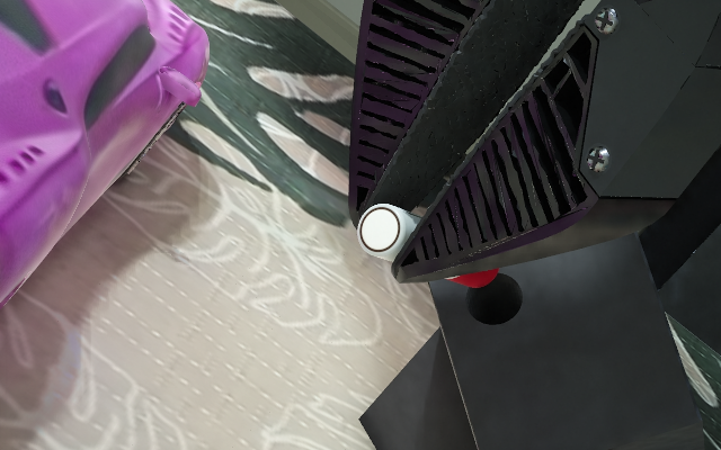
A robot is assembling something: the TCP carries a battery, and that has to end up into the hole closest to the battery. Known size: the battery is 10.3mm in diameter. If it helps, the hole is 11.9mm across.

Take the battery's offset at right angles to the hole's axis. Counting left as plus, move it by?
-1.0 mm
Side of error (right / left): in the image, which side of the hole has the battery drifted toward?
Left
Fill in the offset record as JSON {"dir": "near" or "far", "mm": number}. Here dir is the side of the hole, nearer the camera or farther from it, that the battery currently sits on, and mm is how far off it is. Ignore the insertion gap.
{"dir": "far", "mm": 1.5}
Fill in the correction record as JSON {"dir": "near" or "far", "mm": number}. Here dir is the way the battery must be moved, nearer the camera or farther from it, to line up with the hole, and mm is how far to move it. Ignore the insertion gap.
{"dir": "near", "mm": 1.5}
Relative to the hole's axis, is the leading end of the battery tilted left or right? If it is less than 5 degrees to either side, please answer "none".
Right
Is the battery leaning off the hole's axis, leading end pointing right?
Yes
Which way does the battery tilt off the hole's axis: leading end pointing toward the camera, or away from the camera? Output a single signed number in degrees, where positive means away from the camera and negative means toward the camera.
10
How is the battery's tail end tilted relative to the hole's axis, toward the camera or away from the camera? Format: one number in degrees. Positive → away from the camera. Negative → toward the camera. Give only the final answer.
-10
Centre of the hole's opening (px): (494,298)
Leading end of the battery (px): (480,264)
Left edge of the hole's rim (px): (466,305)
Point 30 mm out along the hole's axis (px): (479,238)
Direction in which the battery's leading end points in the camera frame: [0.47, 0.16, 0.87]
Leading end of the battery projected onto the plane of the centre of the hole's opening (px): (487,293)
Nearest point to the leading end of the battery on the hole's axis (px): (487,269)
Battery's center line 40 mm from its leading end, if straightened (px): (460,177)
